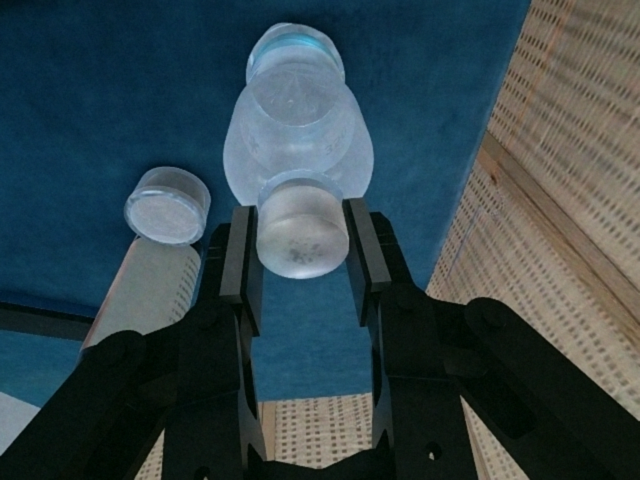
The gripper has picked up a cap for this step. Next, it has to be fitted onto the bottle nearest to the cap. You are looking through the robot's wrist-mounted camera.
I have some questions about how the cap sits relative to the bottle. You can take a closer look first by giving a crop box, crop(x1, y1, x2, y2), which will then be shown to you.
crop(230, 130, 380, 280)
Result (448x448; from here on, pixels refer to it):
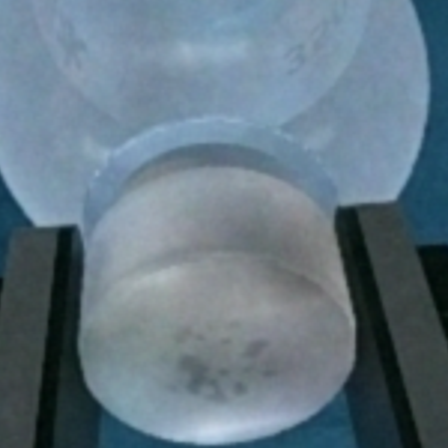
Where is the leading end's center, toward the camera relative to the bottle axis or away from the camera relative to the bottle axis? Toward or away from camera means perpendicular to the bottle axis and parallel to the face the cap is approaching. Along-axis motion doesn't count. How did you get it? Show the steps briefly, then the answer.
Leading end at x=213, y=269, bottle at x=213, y=231
Gap along the axis ≈ 4.6 mm
Pushed straight on, it lands at x=212, y=244
Its miss has a component of 13.0 px away from the camera
Scale that way ≈ 6.39 px/mm
Offset = 13.0 / 6.39 = 2.0 mm
Final answer: Away
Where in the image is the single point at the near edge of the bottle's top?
x=209, y=119
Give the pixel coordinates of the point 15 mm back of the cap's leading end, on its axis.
x=220, y=364
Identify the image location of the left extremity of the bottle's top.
x=82, y=236
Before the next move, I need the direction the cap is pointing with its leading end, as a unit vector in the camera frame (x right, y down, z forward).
[-0.09, -0.72, 0.69]
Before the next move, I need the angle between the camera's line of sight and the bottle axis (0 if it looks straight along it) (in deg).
40 degrees
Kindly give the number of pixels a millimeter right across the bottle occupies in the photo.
8.4
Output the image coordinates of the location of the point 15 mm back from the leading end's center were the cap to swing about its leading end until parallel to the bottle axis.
x=217, y=363
